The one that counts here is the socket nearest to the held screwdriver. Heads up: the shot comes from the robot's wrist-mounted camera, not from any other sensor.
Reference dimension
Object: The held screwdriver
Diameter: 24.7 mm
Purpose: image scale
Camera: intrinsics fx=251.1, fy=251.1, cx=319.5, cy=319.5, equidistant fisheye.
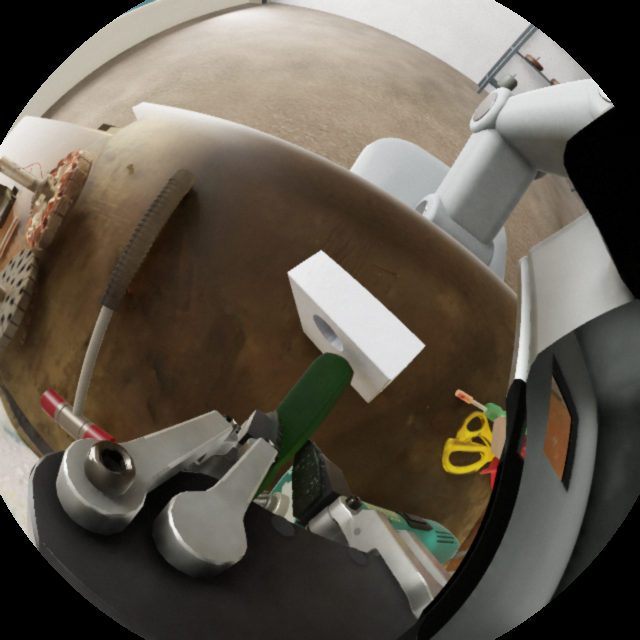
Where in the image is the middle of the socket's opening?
x=327, y=333

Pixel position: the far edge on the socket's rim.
x=324, y=337

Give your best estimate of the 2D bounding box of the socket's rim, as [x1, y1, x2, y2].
[313, 314, 343, 351]

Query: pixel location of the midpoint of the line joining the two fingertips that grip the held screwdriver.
x=286, y=429

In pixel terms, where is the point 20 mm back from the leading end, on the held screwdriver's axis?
x=321, y=387

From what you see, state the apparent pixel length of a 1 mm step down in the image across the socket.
1.6

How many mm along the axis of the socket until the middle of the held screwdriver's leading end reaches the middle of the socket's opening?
5.5 mm

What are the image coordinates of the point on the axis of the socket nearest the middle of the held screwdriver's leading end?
x=320, y=338

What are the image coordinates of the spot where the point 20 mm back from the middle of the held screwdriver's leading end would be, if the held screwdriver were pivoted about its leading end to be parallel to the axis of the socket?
x=314, y=382

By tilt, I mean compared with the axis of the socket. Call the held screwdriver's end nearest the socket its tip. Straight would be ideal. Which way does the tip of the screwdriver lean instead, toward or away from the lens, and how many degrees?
Away from the lens, 11°

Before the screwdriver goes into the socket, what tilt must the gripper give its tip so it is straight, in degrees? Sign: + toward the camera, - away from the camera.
+11°

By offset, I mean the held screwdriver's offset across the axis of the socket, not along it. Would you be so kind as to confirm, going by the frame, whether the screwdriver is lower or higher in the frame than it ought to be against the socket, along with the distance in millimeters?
Lower, 18.1 mm

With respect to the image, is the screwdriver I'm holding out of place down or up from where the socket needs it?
down

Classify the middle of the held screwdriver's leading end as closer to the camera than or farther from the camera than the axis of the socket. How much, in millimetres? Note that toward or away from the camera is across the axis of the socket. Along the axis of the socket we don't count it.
Can't tell exactly from this view: somewhere between 9.0 mm closer and 1.0 mm farther. I'd look again from closer, or from another side.
